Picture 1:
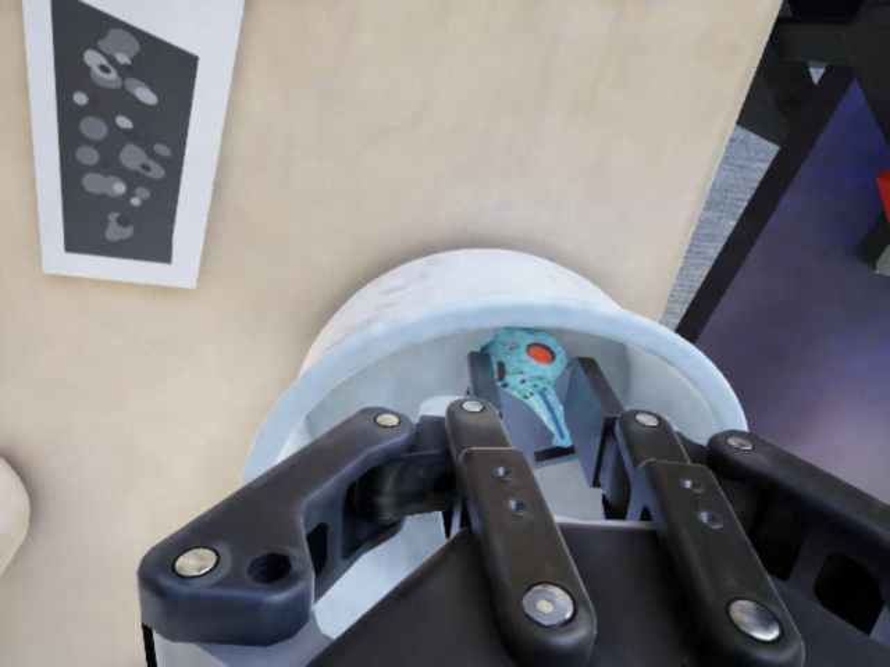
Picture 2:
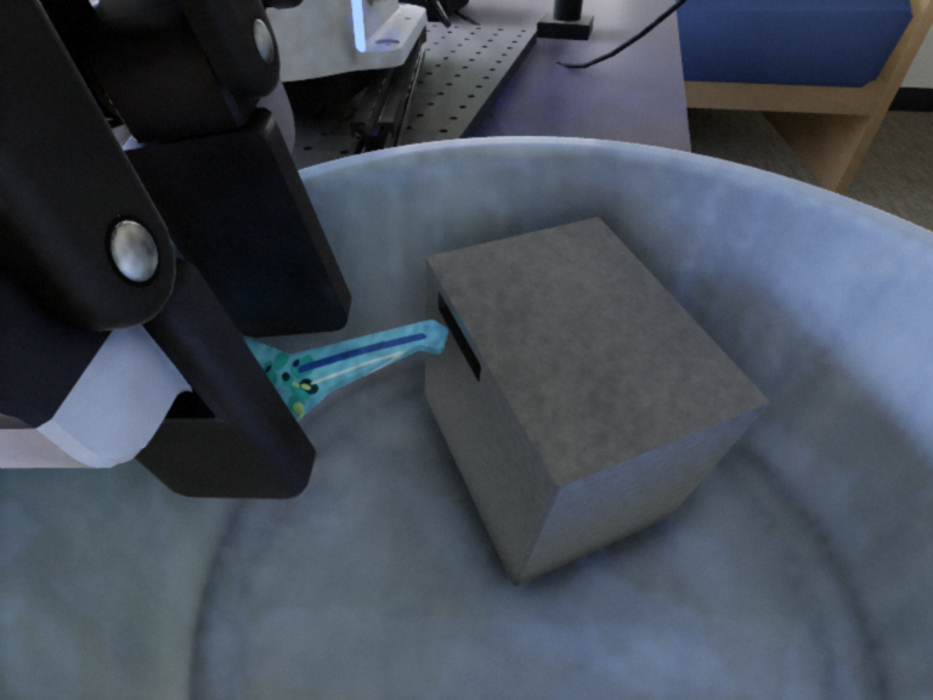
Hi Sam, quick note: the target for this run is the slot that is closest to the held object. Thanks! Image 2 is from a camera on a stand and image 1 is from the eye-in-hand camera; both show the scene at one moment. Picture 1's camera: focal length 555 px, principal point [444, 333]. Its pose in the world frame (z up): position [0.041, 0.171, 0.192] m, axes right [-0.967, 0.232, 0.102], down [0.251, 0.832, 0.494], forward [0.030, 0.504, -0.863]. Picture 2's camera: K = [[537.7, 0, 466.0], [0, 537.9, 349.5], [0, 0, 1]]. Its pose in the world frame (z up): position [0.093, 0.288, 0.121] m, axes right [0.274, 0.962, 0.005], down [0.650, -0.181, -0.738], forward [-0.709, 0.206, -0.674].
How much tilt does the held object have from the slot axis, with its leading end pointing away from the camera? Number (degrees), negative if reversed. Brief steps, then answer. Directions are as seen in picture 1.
If it were straight, the held object would be seen about 45° from end-on
It's seen about 42° from end-on
Its back end leans 45 - 42 = 3° nearer to the camera, so its leading end points further from the camera
So: 3
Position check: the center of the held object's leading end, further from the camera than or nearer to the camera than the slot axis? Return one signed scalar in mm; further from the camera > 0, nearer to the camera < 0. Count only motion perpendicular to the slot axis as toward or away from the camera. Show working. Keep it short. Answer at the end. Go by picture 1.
Picture 1: leading end at [569, 445], slot at [563, 450]
Picture 2: leading end at [446, 329], slot at [458, 335]
Let g be the gap along the axis, d the offset away from picture 1's camera, and s the offset to the right in picture 1
s ≈ 2.3 mm
In picture 1 it looks 1.0 mm out along the axis: 0.71 g + 0.71 d - 0.01 s = 1.0
In picture 2 it looks 1.8 mm out along the axis: 0.96 g + 0.21 d + 0.21 s = 1.8
Solving: g = 1.4 mm, d = 0.1 mm
So: 0.1
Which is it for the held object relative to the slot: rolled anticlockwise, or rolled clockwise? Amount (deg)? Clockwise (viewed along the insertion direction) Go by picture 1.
clockwise, 1 degree
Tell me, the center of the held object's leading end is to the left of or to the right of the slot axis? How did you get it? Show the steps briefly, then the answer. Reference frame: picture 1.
Leading end at [569, 445], slot at [563, 450]
Gap along the axis ≈ 1.4 mm
Pushed straight in, it lands at [570, 448]
Its miss has a component of 6.9 px to the right
Scale that way ≈ 2.98 px/mm
Offset = 6.9 / 2.98 = 2.3 mm
So: right
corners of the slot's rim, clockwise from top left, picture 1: [533, 452], [592, 437], [595, 448], [535, 463]
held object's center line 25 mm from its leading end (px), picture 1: [541, 397]
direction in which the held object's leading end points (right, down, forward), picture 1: [0.46, 0.71, 0.53]
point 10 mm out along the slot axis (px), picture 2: [408, 349]
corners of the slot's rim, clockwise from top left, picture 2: [438, 290], [481, 366], [479, 383], [438, 308]
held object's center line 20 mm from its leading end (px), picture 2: [349, 360]
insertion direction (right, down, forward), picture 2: [0.91, -0.27, 0.30]
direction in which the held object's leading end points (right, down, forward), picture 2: [0.86, -0.30, 0.42]
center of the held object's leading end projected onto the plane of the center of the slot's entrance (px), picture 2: [453, 327]
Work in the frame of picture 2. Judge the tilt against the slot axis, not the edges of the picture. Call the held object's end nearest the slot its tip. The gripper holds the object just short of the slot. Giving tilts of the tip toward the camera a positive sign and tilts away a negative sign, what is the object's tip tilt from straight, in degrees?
-7°
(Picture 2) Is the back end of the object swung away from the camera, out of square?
No
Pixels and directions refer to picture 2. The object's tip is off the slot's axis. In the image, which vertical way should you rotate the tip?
Down
